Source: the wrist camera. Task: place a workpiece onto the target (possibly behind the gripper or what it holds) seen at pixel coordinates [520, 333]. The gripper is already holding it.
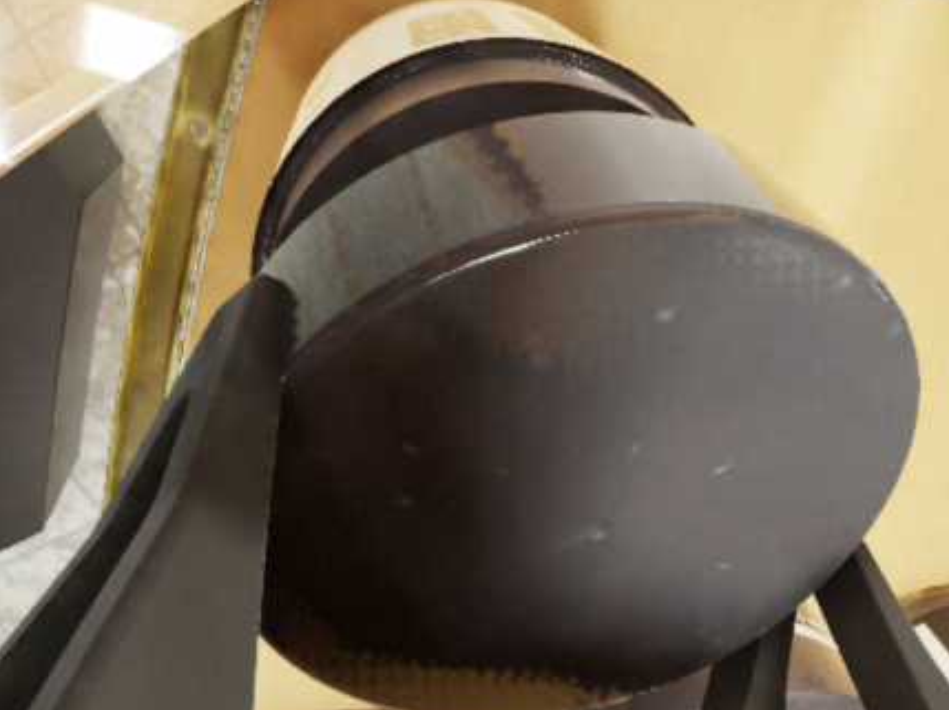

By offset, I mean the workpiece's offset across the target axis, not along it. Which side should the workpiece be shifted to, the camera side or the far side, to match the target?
The camera side, 1.2 mm.
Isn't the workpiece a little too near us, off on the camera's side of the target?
No
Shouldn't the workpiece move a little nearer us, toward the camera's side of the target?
Yes
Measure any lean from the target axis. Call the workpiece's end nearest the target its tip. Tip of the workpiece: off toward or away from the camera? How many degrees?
Toward, 14°
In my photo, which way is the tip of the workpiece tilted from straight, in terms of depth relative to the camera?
Toward the camera
